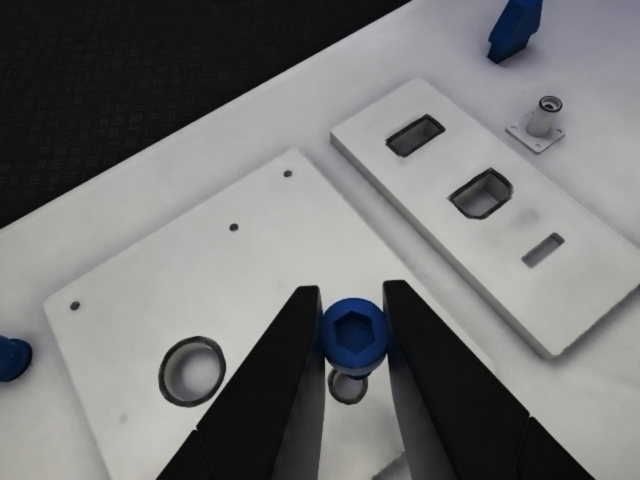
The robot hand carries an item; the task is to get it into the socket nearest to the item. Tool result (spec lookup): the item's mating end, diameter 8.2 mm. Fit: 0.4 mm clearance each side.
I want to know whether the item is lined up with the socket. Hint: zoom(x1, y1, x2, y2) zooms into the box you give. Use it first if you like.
zoom(300, 310, 410, 420)
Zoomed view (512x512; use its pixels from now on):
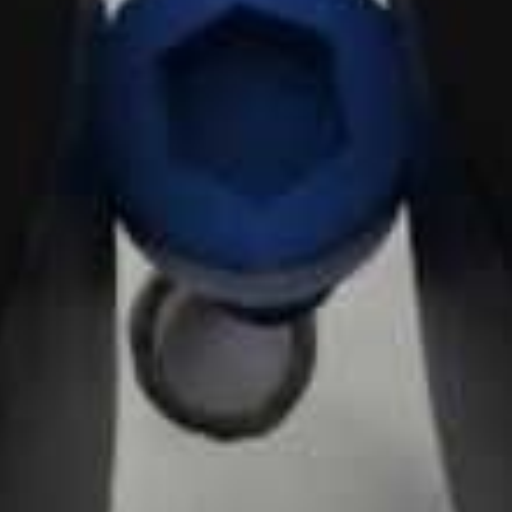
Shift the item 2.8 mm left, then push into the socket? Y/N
Yes. It's already straight, so go ahead.
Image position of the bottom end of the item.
[265, 242]
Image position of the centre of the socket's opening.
[221, 337]
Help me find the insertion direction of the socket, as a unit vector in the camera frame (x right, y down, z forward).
[0.08, 0.45, 0.89]
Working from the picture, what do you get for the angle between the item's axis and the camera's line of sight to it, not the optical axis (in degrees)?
11 deg
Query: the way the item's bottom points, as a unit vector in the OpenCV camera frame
[0.10, 0.46, 0.88]
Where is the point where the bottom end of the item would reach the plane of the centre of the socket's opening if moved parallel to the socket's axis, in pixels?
[264, 333]
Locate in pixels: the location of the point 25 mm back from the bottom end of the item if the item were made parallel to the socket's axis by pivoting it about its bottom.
[267, 120]
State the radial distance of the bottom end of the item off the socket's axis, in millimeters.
2.8 mm
